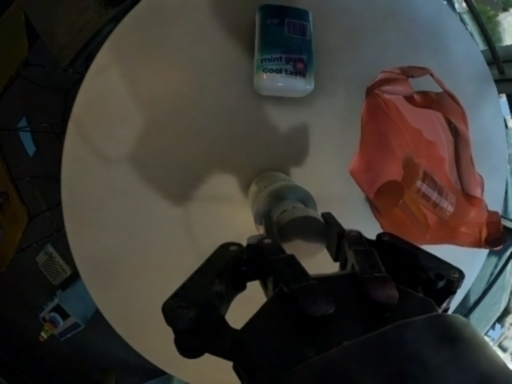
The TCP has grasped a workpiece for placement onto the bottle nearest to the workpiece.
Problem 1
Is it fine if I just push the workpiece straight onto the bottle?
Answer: Not yet. Tilt the workpiece's tail end 5.0° right and 6.8° up in the image, pivoting on its leading end. Then slide it straight on.
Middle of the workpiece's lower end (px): (298, 231)
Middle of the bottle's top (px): (294, 226)
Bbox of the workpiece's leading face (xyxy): [271, 207, 323, 253]
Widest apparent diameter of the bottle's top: 41 px
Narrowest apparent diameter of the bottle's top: 36 px
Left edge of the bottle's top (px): (273, 227)
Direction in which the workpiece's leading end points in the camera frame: [-0.03, -0.35, 0.94]
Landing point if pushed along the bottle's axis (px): (295, 227)
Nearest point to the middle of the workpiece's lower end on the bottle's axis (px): (296, 229)
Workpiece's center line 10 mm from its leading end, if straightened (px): (302, 237)
